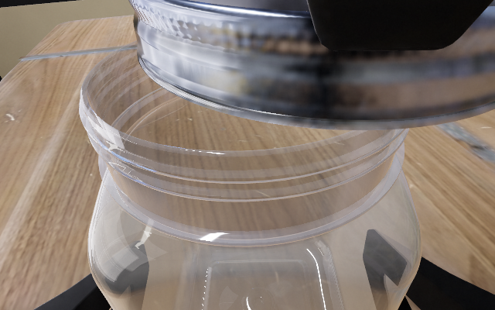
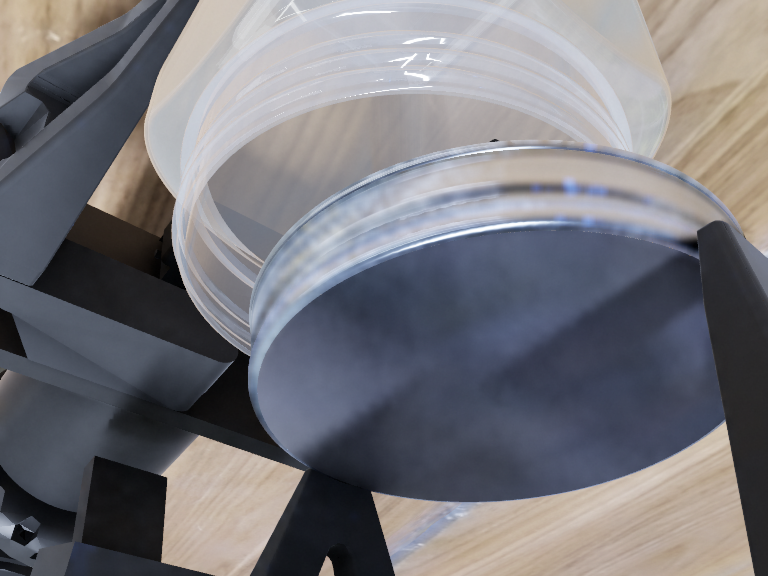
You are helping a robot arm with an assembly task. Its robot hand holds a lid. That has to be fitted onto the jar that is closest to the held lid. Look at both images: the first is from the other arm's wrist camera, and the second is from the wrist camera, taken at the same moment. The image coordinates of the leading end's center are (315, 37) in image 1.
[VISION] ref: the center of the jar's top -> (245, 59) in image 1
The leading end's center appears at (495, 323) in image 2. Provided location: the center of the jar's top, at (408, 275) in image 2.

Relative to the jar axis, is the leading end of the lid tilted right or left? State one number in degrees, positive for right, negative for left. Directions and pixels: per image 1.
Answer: -2
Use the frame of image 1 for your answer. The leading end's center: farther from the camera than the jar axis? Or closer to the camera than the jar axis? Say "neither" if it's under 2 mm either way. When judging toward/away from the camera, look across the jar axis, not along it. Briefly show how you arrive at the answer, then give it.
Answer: Image 1: leading end at (315, 37), jar at (245, 59)
Image 2: leading end at (495, 323), jar at (408, 275)
Let g be the gap along the axis, d the offset away from image 1's camera, and s the offset to the right in image 1
s ≈ 17.5 mm
In image 1 it looks 4.2 mm out along the axis: 0.94 g + 0.35 d - 0.04 s = 4.2
In image 2 it looks 15.1 mm across the axis (right is positive): 0.74 d + 0.68 s = 15.1
Solving: g = 3.6 mm, d = 4.3 mm
Answer: Farther
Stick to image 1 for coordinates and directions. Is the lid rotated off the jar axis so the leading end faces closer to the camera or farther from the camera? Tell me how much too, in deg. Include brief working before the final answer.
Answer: If it were straight, the lid would be seen about 73° from end-on
It's seen about 73° from end-on
Its tail end leans 73 - 73 = 0°
Answer: 0°
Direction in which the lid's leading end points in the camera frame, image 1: [0.02, 0.79, 0.61]
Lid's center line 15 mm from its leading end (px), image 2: (505, 396)
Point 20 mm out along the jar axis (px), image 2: (411, 372)
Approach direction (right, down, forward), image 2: [-0.01, -0.77, 0.64]
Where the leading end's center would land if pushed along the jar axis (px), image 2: (493, 307)
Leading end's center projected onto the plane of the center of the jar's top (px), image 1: (314, 51)
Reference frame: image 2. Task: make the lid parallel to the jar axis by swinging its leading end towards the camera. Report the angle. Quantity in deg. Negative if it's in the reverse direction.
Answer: -1
